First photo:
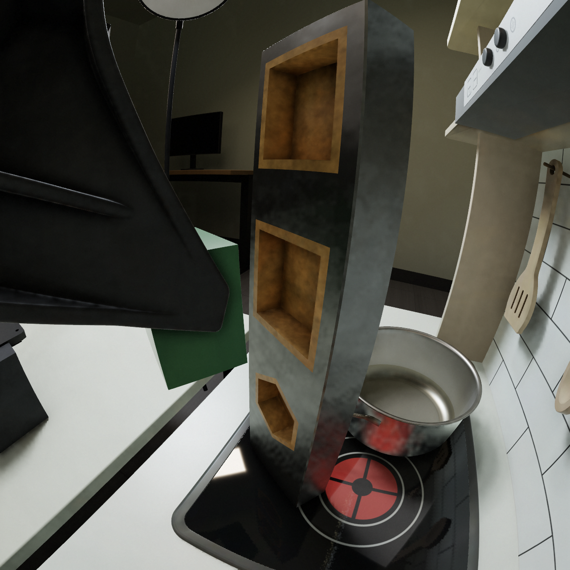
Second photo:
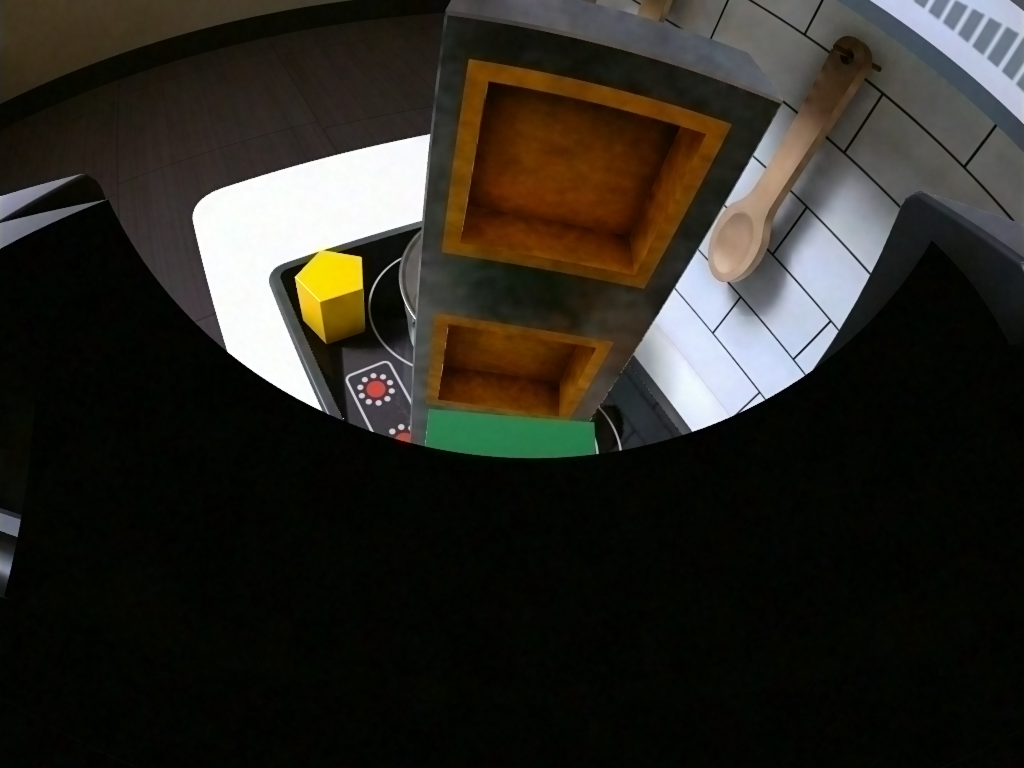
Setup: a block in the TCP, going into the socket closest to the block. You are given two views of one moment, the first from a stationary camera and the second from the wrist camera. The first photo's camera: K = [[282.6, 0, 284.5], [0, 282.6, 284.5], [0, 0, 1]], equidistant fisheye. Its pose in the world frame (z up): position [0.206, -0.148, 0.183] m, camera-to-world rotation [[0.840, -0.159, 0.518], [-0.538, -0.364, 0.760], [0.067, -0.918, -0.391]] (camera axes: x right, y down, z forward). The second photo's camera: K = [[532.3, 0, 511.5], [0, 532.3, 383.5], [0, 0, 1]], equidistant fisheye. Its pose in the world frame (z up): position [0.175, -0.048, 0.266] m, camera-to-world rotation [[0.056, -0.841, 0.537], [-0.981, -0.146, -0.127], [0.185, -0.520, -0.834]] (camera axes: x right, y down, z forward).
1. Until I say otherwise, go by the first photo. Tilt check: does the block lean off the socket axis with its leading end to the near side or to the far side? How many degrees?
0.4° to the far side

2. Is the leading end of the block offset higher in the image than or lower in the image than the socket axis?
higher

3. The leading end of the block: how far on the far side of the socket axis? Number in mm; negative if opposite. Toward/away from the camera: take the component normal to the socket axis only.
-1.3

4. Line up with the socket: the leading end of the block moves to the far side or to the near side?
far side

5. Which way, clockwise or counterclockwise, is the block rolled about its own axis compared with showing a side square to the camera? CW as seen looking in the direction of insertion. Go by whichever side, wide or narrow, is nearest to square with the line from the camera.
clockwise

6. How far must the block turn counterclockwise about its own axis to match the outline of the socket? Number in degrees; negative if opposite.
-3.7

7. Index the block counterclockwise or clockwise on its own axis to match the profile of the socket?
clockwise

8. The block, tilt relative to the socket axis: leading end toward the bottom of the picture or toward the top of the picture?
up
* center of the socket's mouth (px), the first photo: (282, 290)
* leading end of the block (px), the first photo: (217, 288)
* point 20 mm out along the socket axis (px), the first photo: (233, 299)
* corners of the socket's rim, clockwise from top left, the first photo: (259, 229), (320, 256), (307, 359), (256, 312)
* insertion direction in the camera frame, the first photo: [0.84, -0.16, 0.52]
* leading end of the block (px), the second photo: (504, 447)
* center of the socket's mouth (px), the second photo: (510, 375)
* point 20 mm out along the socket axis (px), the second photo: (505, 437)
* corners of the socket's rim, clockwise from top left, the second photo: (448, 324), (596, 347), (559, 416), (437, 399)
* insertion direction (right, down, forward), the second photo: [0.06, -0.84, 0.54]
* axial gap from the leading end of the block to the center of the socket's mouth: 25.2 mm
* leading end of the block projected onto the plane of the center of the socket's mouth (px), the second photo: (510, 366)
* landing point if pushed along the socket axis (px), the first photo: (281, 277)
